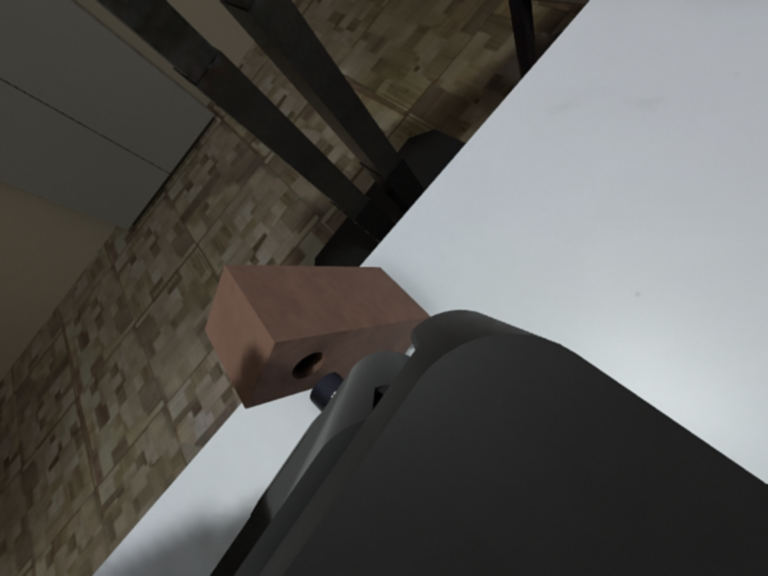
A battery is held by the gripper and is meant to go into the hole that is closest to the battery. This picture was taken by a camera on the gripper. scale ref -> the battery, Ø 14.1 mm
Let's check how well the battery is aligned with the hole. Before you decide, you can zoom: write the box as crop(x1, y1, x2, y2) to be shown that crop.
crop(250, 320, 350, 420)
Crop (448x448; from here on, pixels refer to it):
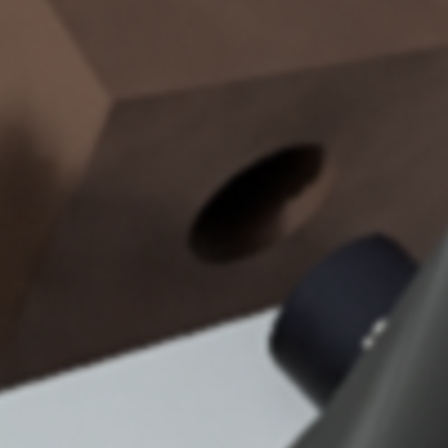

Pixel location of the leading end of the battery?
(330, 295)

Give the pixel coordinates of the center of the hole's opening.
(264, 204)

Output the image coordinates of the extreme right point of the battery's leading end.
(391, 237)

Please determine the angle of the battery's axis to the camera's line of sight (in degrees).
64

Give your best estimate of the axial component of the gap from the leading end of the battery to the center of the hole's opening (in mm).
10.8

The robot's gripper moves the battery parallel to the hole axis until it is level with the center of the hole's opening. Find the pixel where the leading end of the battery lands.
(268, 204)

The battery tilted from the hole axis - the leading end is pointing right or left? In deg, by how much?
9° left

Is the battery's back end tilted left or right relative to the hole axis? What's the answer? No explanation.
right
